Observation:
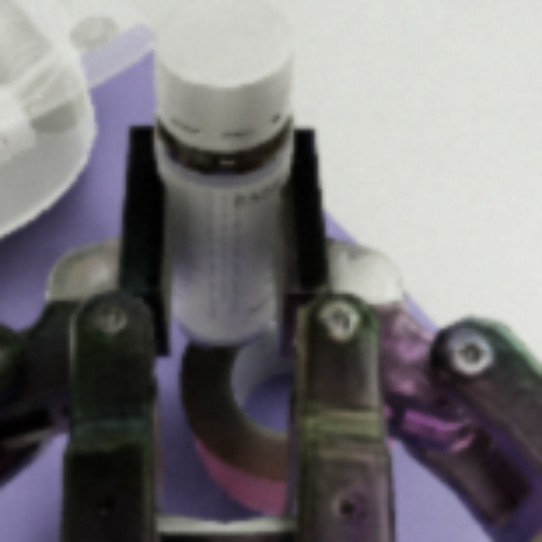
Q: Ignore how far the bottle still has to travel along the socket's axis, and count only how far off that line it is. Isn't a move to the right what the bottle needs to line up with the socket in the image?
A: Yes
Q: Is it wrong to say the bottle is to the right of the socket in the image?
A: Yes
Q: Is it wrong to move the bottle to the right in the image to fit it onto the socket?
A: No
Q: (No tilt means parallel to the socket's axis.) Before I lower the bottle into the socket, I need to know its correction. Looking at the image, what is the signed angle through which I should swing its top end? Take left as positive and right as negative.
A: 6°
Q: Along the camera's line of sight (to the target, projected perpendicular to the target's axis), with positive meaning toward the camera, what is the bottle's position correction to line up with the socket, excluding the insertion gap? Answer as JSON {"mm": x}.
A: {"mm": 12.2}
